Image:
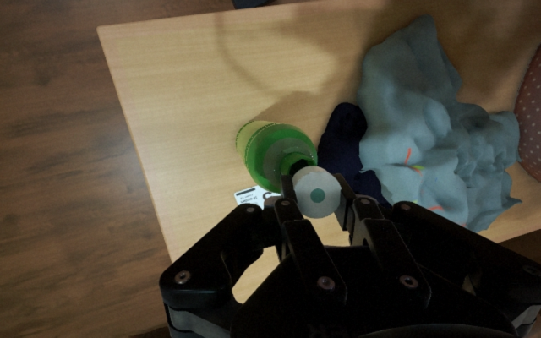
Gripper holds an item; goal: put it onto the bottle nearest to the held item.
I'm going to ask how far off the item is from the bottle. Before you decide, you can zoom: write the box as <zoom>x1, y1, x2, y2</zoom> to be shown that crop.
<zoom>260, 130, 370, 240</zoom>
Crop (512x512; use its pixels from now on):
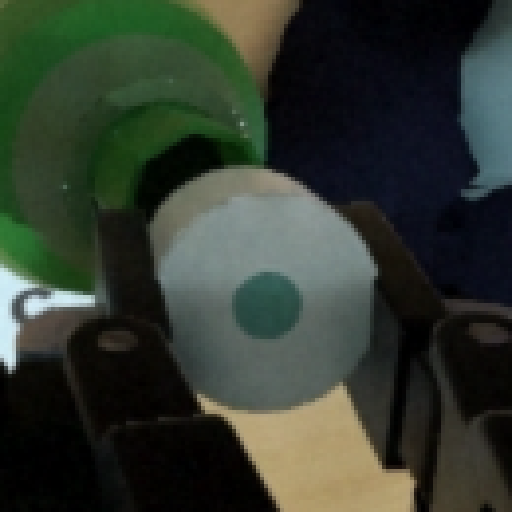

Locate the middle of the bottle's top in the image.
(199, 202)

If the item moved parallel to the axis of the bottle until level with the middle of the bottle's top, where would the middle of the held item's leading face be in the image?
(221, 253)

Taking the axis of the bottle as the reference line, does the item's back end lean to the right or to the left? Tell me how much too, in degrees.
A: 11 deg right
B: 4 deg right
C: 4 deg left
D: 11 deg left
D

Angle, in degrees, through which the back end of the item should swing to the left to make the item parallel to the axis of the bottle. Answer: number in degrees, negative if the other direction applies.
-11

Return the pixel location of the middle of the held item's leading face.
(238, 266)

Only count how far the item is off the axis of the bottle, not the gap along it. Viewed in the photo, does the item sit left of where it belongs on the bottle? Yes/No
No

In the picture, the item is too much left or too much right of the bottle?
Too much right

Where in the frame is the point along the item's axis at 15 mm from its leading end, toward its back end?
(258, 293)

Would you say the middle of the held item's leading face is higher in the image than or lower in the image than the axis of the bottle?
Lower

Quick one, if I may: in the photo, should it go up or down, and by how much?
Up, 8 mm

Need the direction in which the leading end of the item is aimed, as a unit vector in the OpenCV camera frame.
[-0.02, -0.18, 0.98]

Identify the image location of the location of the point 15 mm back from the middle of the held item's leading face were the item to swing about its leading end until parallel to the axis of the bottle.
(279, 297)
